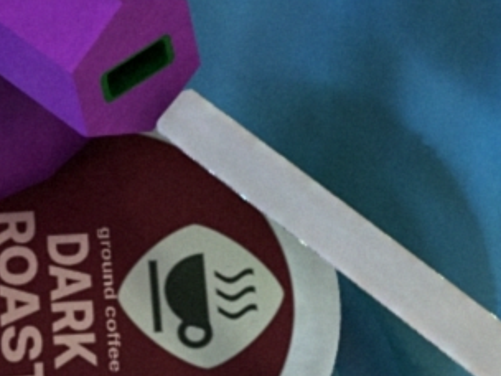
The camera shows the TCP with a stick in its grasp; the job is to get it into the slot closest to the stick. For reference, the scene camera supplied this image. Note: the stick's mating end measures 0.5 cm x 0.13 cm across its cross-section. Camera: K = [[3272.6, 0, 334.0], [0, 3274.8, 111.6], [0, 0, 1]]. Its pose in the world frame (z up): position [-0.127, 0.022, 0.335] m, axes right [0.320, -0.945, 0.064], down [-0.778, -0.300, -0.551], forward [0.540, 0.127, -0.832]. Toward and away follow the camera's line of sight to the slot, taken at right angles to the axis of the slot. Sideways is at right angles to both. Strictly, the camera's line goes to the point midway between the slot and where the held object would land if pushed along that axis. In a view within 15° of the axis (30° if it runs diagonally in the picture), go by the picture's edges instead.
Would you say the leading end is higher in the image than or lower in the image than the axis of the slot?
lower
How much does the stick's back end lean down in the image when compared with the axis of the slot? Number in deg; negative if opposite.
2
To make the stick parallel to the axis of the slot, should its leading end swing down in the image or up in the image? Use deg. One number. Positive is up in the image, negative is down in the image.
-2
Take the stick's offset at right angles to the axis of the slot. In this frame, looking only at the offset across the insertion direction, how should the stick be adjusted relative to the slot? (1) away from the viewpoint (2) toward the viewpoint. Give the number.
2
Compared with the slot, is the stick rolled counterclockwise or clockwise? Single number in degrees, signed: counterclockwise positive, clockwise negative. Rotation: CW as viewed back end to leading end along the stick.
27
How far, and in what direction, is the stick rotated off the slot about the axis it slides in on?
27 degrees counterclockwise
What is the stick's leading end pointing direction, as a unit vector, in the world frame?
[0.50, 0.81, -0.31]
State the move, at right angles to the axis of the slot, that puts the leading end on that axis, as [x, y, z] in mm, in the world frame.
[-0.2, 1.7, 3.9]
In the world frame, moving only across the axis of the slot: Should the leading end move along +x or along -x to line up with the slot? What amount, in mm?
0 mm
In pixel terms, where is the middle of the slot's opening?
[137, 68]
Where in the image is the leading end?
[173, 109]
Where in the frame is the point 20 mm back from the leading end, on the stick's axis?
[312, 217]
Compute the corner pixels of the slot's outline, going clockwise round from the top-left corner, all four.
[105, 74], [163, 38], [169, 62], [111, 99]
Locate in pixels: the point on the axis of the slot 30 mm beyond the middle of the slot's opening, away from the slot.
[356, 222]
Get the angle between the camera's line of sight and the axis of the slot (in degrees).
47
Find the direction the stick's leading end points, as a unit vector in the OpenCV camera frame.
[-0.62, -0.46, 0.63]
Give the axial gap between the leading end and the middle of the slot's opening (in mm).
3
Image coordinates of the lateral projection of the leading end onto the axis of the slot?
[155, 80]
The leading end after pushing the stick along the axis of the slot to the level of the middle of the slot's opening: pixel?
[155, 96]
